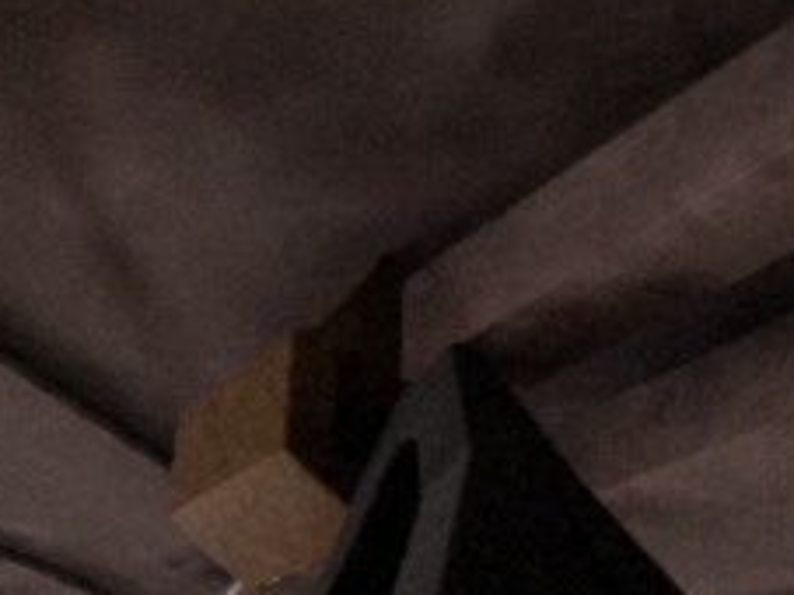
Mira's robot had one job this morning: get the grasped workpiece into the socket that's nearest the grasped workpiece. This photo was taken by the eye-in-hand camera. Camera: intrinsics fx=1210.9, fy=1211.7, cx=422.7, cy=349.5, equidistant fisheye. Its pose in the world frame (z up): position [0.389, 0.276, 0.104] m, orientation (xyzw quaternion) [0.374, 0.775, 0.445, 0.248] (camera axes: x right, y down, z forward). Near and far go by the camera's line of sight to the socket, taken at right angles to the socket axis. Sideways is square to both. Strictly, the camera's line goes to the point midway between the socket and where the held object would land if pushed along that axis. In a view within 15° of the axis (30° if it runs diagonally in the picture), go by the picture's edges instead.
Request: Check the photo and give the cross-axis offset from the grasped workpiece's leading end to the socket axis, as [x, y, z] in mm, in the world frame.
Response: [0.0, -1.5, 7.0]
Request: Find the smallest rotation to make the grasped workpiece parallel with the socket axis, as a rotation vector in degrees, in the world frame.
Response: [0, 0, 0]
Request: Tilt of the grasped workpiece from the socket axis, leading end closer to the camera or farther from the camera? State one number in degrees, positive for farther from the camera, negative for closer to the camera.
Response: 0
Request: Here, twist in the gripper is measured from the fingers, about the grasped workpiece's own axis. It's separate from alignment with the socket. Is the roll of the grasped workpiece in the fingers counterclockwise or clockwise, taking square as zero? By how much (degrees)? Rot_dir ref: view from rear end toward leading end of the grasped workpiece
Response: 11° counterclockwise
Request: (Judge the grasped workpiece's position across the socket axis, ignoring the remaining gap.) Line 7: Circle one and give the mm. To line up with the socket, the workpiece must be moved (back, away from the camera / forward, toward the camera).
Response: Forward, toward the camera, 5.8 mm
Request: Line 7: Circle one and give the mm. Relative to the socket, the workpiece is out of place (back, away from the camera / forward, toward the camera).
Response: Back, away from the camera, 5.8 mm
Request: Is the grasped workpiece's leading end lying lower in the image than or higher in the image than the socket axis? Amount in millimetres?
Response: 4.2 mm higher
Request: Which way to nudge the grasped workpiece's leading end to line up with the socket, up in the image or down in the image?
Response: Down
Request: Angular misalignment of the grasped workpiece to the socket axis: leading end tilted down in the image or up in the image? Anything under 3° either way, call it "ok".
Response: ok
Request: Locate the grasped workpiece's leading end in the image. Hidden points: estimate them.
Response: [447, 345]
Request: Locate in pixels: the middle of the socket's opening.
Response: [382, 417]
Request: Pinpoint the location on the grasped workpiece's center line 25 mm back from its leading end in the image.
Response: [567, 273]
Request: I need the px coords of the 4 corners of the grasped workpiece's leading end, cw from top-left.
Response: [402, 280], [490, 315], [491, 410], [399, 379]
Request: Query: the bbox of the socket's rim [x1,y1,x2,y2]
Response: [330, 350, 429, 482]
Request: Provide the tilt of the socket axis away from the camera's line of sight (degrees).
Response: 41
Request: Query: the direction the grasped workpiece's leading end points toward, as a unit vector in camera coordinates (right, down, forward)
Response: [-0.60, 0.36, 0.71]
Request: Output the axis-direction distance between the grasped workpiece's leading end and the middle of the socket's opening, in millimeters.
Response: 13.0
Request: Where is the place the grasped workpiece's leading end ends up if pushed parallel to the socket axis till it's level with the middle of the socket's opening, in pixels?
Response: [393, 377]
